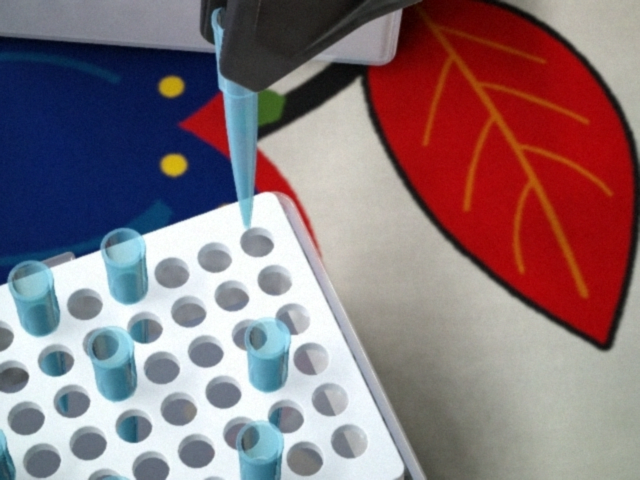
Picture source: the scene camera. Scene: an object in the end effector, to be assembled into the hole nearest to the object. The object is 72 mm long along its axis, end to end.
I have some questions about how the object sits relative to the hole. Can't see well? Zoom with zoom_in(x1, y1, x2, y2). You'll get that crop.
zoom_in(180, 140, 340, 300)
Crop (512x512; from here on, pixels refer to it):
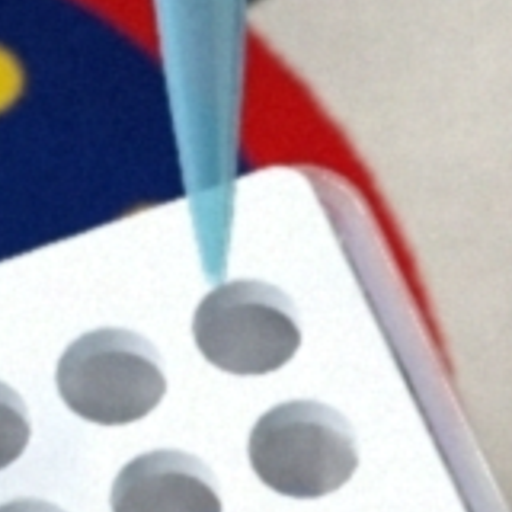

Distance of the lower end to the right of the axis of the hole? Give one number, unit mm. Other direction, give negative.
-2.4

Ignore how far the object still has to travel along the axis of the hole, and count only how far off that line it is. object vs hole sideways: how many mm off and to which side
2.4 mm, left

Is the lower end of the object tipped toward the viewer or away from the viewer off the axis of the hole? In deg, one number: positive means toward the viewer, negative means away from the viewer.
5.7

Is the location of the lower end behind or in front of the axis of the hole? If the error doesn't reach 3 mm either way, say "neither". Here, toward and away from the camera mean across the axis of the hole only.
neither

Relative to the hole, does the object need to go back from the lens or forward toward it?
Forward toward the lens, 1.3 mm.
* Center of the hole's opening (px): (249, 326)
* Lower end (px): (215, 278)
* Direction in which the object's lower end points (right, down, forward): [-0.01, 0.56, 0.83]
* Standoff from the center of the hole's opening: 4.9 mm
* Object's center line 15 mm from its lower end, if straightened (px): (212, 173)
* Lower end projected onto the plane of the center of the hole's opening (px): (215, 311)
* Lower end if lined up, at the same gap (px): (248, 293)
